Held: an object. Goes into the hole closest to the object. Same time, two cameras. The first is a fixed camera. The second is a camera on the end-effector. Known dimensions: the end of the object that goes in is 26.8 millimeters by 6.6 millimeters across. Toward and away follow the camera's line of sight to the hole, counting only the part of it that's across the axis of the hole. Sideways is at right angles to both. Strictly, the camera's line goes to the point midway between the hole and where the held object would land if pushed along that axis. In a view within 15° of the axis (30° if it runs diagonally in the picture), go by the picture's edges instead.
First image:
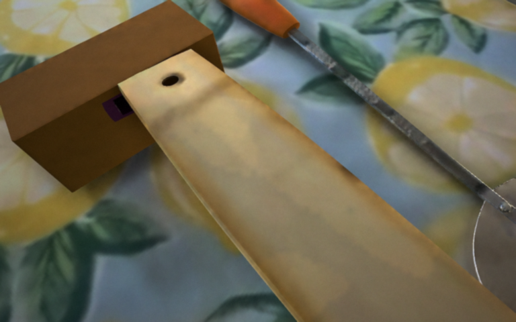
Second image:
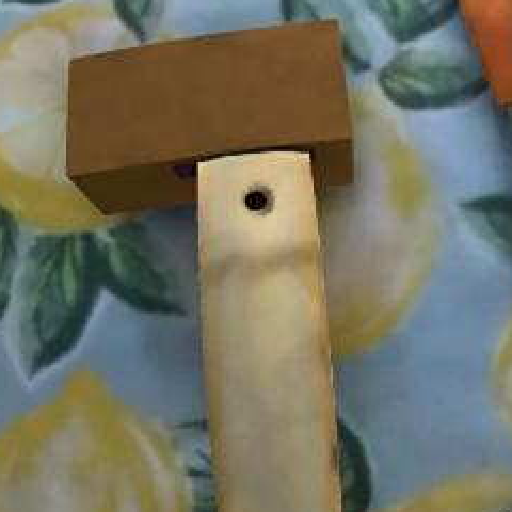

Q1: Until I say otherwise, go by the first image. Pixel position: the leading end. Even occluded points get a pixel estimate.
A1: (155,73)
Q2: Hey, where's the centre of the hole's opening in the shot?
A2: (154,88)
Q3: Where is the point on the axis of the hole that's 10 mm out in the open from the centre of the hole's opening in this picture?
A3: (167,103)
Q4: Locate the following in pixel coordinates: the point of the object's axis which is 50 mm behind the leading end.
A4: (240,155)
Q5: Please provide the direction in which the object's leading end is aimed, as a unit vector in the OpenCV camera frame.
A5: [-0.58, -0.54, 0.61]
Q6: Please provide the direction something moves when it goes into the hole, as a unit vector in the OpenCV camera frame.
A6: [-0.59, -0.59, 0.55]
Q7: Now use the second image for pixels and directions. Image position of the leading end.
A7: (251,158)
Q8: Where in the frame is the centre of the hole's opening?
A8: (244,163)
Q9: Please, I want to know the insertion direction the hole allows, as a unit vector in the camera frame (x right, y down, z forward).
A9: [-0.10, -0.98, 0.14]
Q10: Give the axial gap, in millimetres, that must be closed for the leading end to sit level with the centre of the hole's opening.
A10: 1.3 mm
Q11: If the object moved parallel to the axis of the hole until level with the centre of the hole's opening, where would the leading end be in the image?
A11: (250,152)
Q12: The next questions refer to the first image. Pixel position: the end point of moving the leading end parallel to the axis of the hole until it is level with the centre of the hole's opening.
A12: (154,71)
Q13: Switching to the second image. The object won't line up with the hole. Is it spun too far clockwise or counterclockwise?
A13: It's spun 3.0° too far clockwise.
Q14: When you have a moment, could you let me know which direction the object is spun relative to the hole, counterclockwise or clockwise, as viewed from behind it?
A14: Clockwise
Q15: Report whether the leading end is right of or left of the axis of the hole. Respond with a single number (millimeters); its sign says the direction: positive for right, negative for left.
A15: 1.7
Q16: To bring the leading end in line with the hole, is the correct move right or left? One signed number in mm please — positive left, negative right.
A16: 1.7
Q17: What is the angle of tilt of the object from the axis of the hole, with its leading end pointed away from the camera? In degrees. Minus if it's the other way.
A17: 4.5
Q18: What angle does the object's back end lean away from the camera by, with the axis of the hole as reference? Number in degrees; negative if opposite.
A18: -4.5
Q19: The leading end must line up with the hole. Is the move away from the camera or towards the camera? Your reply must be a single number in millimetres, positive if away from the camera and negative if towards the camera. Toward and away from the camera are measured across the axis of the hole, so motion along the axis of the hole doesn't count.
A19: 5.9
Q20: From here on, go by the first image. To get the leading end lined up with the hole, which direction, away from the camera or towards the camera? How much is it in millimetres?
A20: Away, 5.0 mm
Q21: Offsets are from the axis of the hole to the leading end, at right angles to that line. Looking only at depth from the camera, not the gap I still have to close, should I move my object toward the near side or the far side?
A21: Toward the far side.
